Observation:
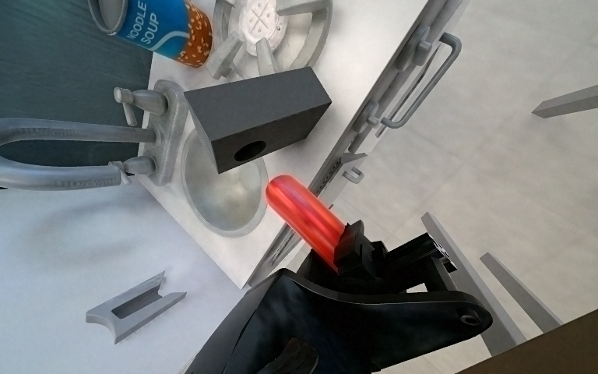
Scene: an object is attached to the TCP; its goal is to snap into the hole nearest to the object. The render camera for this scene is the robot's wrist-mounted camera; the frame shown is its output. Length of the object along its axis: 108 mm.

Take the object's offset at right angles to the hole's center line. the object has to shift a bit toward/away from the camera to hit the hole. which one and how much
away, 12.7 mm

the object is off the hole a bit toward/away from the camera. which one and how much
toward, 12.7 mm

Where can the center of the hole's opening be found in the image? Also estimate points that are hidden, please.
[250, 151]

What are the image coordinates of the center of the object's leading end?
[271, 180]

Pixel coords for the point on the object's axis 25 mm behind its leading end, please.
[297, 206]

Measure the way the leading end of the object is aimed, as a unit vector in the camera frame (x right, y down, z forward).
[-0.71, -0.70, 0.03]

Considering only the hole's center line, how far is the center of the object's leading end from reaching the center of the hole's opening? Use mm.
29.3 mm

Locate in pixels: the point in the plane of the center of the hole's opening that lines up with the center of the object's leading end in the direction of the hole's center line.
[250, 144]

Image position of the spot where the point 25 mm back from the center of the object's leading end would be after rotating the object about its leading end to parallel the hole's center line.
[289, 213]
